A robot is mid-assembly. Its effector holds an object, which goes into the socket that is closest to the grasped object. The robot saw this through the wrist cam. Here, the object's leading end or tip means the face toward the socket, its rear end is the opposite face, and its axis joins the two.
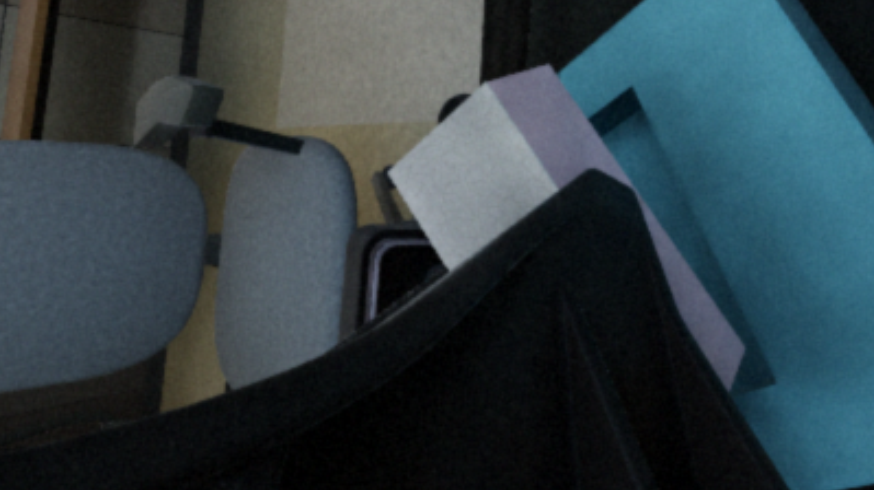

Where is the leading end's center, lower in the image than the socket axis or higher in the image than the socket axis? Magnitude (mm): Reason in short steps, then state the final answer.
Leading end at (585,234), socket at (635,248)
Gap along the axis ≈ 16.8 mm
Pushed straight in, it lands at (628,231)
Its miss has a component of 18.1 px toward the top of the picture
Scale that way ≈ 4.26 px/mm
Offset = 18.1 / 4.26 = 4.2 mm
Answer: 4.2 mm higher
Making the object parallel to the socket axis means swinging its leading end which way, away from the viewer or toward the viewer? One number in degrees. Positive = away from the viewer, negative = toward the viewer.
-8
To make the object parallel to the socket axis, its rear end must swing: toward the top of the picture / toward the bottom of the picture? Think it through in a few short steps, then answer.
Leading end at (585,234)
10 mm back along its center line: (563,253)
If it were straight, that would be at (555,236)
The difference has a component of 17.2 px toward the bottom of the picture
At about 4.93 px/mm, that's 17.2 / 4.93 = 3.5 mm
Its rear end leans asin(3.5 / 10) = 20° that way, so its leading end points toward the top of the picture
Answer: up
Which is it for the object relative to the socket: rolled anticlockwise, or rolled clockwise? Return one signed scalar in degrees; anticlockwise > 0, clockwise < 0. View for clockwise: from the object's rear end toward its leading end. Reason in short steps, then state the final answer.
Across its leading end, its midline runs from (499,106) to (677,372)
Matched to the socket, that would run from (499,106) to (677,372)
So it's rolled about 0°
Answer: 0
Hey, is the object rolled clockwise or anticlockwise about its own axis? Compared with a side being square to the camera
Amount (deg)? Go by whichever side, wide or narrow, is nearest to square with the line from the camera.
9° clockwise
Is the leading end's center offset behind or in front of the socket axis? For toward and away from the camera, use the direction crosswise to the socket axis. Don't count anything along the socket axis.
behind
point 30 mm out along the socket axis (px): (552,258)
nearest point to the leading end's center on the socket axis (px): (592,253)
